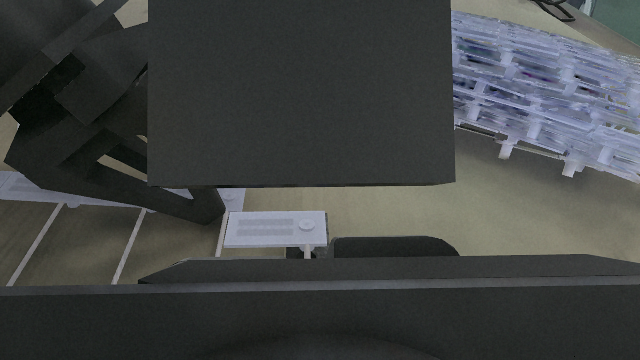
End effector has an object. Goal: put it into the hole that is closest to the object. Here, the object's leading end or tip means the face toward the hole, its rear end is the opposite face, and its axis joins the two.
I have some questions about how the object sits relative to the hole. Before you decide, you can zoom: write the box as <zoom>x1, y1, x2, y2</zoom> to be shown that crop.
<zoom>260, 210, 360, 310</zoom>
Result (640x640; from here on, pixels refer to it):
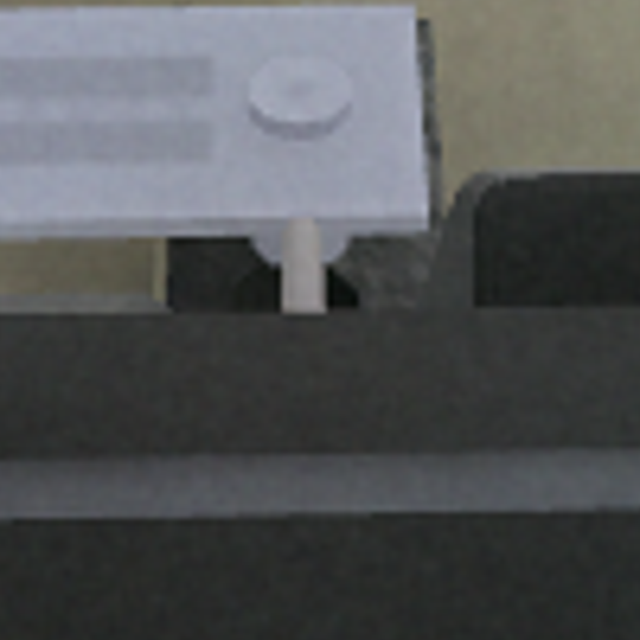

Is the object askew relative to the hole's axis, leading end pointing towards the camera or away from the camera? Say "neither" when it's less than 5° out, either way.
neither

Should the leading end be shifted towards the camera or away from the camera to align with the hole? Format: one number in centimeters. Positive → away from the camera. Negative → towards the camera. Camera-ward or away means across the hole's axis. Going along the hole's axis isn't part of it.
-0.28
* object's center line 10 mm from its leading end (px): x=299, y=112
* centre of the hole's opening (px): x=296, y=303
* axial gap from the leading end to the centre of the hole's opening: 0.31 cm
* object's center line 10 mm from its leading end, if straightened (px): x=314, y=113
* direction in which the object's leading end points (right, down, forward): [-0.01, 0.83, 0.56]

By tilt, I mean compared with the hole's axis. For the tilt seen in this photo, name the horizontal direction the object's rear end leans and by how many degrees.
Left, 5°

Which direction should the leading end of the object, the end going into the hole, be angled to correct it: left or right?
left
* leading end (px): x=300, y=236
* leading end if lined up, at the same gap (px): x=300, y=266
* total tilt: 5°
